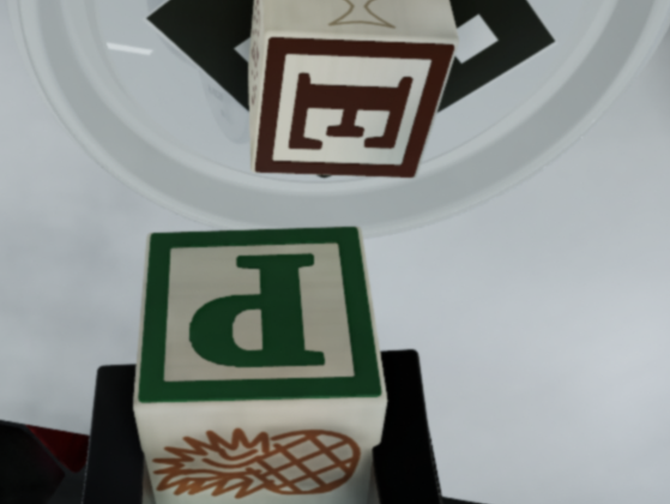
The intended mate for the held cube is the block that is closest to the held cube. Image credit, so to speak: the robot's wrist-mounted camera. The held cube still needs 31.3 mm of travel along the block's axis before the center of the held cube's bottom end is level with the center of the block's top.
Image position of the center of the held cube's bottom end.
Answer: (255,298)
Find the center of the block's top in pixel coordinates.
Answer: (347,114)
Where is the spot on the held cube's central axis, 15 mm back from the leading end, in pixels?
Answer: (257,378)
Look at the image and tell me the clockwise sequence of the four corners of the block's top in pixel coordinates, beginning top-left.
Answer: (263,33), (462,41), (417,181), (249,176)
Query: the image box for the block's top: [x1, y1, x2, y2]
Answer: [249, 33, 462, 181]
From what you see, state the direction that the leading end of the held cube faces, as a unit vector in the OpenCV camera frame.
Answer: [0.00, -0.75, 0.66]
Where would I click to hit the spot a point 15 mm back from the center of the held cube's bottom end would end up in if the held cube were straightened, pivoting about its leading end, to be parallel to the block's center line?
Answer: (257,384)
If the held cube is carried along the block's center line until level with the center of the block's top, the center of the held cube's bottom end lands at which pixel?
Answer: (251,150)
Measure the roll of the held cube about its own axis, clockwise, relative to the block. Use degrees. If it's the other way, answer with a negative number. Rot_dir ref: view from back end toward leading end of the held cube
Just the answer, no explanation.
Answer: -5.1
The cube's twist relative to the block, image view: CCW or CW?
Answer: CCW
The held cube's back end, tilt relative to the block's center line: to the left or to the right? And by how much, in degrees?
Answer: 0.7° right
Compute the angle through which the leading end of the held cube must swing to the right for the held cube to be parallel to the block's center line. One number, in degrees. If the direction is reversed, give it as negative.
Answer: 0.7
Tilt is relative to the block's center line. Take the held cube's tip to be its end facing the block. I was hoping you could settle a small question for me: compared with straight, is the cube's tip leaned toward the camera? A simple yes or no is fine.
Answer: No
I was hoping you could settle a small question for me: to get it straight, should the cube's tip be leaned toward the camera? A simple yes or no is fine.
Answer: Yes
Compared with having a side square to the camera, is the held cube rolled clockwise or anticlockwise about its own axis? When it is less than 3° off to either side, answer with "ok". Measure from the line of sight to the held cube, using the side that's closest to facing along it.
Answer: ok
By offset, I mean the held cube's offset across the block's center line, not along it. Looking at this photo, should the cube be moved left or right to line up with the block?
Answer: It should be moved right.
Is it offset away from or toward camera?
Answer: Away
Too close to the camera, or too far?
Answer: Too far.
